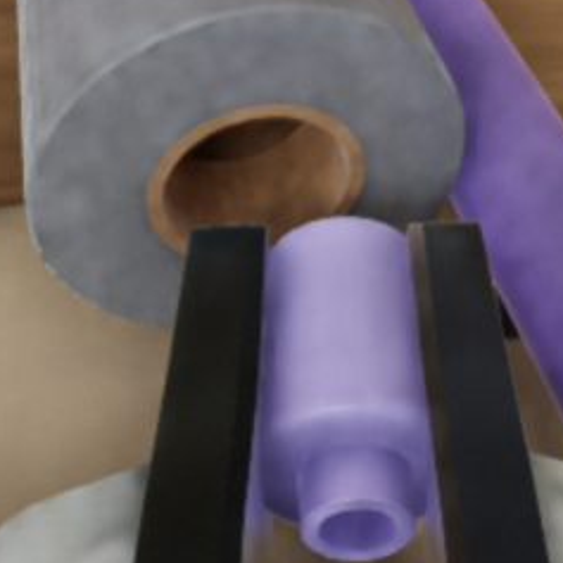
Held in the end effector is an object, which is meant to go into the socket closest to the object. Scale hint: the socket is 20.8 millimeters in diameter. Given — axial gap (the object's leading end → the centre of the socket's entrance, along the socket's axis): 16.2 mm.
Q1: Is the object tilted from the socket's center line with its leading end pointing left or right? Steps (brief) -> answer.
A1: Leading end at (343, 271)
20 mm back along its center line: (350, 462)
If it were straight, that would be at (408, 460)
The difference has a component of 55.9 px left
At about 12.43 px/mm, that's 55.9 / 12.43 = 4.5 mm
Its rear end leans asin(4.5 / 20) = 13° that way, so its leading end points right
Final answer: Right

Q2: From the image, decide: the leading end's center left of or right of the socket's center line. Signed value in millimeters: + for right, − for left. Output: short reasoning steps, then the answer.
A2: Leading end at (343, 271), socket at (258, 189)
Gap along the axis ≈ 16.2 mm
Pushed straight in, it lands at (304, 157)
Its miss has a component of 53.7 px right
Scale that way ≈ 9.25 px/mm
Offset = 53.7 / 9.25 = 5.8 mm
Final answer: 5.8

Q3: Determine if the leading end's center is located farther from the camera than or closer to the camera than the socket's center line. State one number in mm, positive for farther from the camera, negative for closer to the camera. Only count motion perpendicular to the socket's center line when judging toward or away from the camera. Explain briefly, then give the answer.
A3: Leading end at (343, 271), socket at (258, 189)
Gap along the axis ≈ 16.2 mm
Pushed straight in, it lands at (304, 157)
Its miss has a component of 16.5 px closer to the camera
Scale that way ≈ 6.38 px/mm
Offset = 16.5 / 6.38 = 2.6 mm
Final answer: -2.6

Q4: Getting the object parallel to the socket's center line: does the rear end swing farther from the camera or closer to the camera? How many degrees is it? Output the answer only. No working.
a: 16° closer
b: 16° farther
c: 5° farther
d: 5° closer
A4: c
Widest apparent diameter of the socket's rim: 192 px
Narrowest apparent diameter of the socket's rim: 131 px
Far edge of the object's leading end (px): (357, 324)
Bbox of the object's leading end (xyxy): [260, 213, 425, 325]
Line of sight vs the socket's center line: 47°
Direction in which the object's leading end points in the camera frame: [-0.03, -0.58, 0.81]
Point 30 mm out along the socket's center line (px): (326, 433)
